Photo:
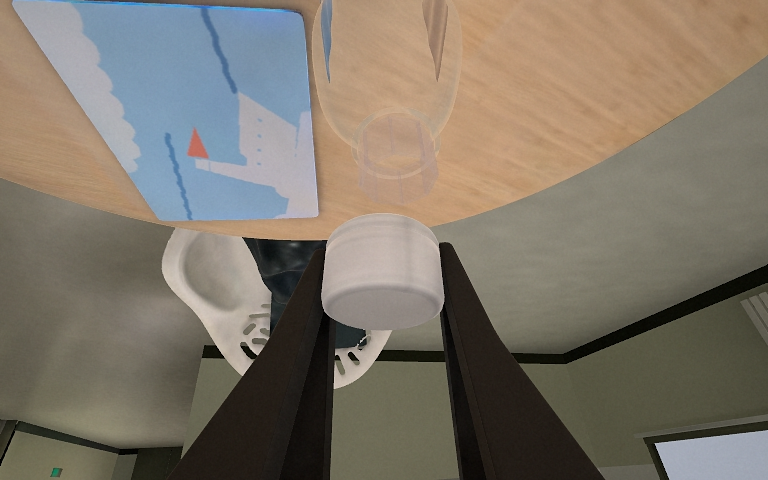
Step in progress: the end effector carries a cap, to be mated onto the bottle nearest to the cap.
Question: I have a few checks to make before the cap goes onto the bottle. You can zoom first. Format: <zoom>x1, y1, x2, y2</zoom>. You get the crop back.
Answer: <zoom>170, 60, 460, 350</zoom>
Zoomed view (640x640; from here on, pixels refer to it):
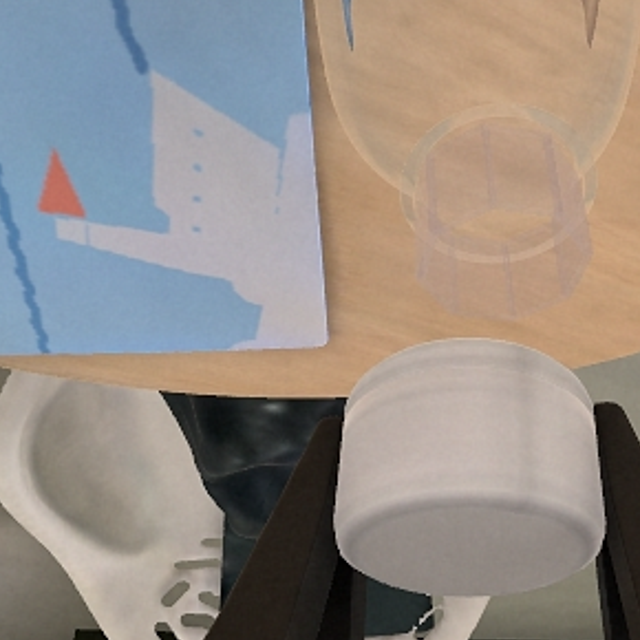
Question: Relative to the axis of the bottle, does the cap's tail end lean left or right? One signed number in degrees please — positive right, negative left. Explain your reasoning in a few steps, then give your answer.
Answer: Leading end at (469, 402)
20 mm back along its center line: (469, 543)
If it were straight, that would be at (478, 542)
The difference has a component of 9.4 px left
At about 8.34 px/mm, that's 9.4 / 8.34 = 1.1 mm
Its tail end leans asin(1.1 / 20) = 3° that way, so its leading end points right
Final answer: -3
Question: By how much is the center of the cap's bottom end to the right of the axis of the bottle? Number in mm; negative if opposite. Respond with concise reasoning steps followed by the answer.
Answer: Leading end at (469, 402), bottle at (503, 267)
Gap along the axis ≈ 25.2 mm
Pushed straight on, it lands at (459, 261)
Its miss has a component of 43.9 px left
Scale that way ≈ 6.62 px/mm
Offset = 43.9 / 6.62 = 6.6 mm
Final answer: -6.6
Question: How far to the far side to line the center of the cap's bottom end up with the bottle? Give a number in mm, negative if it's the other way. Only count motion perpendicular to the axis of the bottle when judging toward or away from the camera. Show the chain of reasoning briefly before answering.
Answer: Leading end at (469, 402), bottle at (503, 267)
Gap along the axis ≈ 25.2 mm
Pushed straight on, it lands at (459, 261)
Its miss has a component of 9.3 px to the near side
Scale that way ≈ 4.51 px/mm
Offset = 9.3 / 4.51 = 2.1 mm
Final answer: 2.1
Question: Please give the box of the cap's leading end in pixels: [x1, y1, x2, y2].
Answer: [350, 331, 587, 458]
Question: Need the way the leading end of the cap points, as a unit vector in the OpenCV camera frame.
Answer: [0.00, -0.84, 0.55]
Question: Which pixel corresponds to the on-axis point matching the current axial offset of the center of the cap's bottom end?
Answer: (519, 406)
